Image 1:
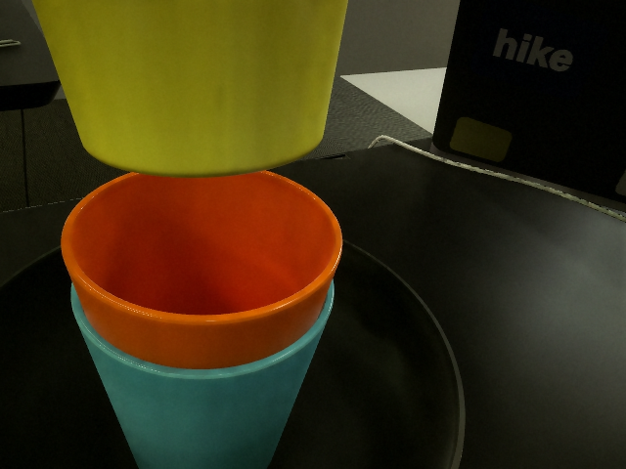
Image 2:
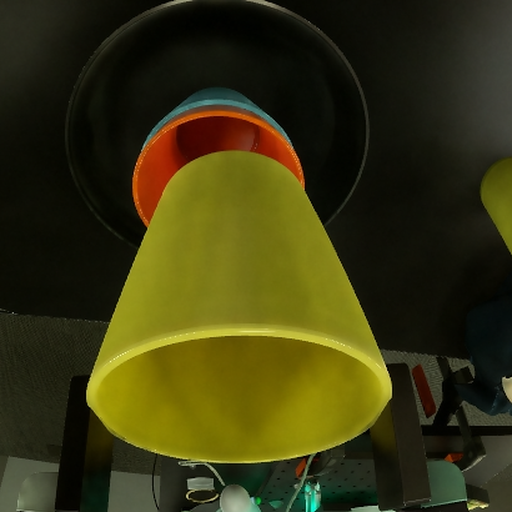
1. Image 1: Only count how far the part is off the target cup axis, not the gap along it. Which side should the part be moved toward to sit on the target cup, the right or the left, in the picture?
right
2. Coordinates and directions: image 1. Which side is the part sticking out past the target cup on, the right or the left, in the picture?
left
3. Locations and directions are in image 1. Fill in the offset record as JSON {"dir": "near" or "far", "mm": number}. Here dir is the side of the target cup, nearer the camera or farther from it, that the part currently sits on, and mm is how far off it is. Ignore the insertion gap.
{"dir": "near", "mm": 10.0}
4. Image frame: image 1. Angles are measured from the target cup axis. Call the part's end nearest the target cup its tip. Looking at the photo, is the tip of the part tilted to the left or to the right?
To the right.
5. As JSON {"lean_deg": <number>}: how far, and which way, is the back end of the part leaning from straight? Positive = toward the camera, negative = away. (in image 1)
{"lean_deg": -8}
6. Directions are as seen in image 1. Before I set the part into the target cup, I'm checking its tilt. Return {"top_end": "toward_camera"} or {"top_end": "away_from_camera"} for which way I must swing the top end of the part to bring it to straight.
{"top_end": "toward_camera"}
